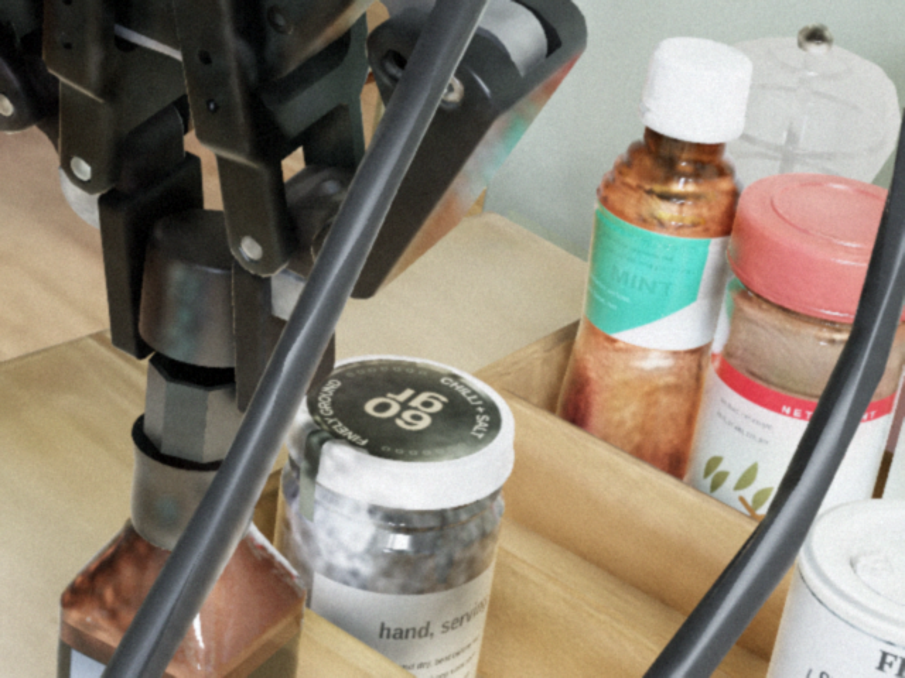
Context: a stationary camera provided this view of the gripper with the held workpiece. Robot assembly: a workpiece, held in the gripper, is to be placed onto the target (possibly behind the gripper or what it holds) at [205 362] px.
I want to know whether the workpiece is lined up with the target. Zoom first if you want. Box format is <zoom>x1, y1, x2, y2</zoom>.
<zoom>110, 220, 350, 460</zoom>
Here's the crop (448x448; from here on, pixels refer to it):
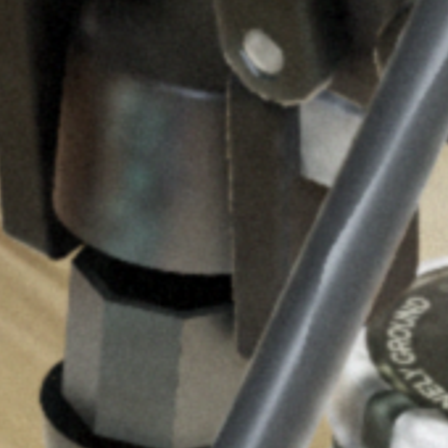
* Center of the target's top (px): (178, 265)
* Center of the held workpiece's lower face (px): (181, 212)
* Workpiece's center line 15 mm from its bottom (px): (201, 79)
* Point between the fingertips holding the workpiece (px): (210, 262)
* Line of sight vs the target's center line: 60.2 degrees
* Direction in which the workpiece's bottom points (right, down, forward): [-0.18, 0.88, 0.43]
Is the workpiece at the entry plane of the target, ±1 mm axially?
No
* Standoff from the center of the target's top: 6.5 mm
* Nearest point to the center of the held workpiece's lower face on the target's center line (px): (182, 210)
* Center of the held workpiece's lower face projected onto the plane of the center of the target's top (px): (177, 268)
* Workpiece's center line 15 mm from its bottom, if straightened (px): (193, 81)
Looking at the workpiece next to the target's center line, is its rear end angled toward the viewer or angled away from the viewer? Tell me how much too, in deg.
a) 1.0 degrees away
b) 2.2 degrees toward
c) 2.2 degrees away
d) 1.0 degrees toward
c
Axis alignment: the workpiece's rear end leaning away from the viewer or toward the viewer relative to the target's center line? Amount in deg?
Away, 2.2 degrees
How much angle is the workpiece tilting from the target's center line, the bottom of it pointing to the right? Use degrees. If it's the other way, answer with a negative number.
-2.9
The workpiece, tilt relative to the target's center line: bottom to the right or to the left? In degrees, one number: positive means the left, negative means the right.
+2.9
